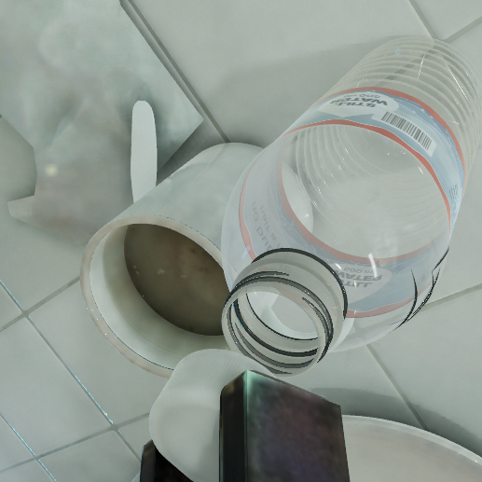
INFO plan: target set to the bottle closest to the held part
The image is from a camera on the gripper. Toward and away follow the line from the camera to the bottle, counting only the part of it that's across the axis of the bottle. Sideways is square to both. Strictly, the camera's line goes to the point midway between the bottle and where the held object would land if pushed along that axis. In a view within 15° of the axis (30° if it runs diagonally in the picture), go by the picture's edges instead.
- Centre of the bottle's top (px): (269, 334)
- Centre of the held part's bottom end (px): (231, 400)
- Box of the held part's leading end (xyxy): [172, 348, 294, 448]
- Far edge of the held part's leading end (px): (209, 435)
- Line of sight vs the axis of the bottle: 40°
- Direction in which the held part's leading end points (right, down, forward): [0.39, -0.51, 0.77]
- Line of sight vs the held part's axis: 48°
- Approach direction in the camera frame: [0.43, -0.46, 0.78]
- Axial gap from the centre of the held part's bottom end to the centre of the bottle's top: 21.6 mm
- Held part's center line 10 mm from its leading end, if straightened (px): (211, 433)
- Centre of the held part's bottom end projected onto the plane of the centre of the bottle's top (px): (268, 341)
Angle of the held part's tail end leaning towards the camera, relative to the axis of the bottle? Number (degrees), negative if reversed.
-2
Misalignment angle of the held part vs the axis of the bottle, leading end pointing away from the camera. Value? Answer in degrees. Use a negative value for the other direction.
-2
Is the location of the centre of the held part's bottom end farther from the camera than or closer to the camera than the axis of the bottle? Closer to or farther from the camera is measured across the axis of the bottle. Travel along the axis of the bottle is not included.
Farther
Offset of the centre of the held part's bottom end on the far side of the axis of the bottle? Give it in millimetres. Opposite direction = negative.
1.9
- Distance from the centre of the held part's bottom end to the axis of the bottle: 1.9 mm
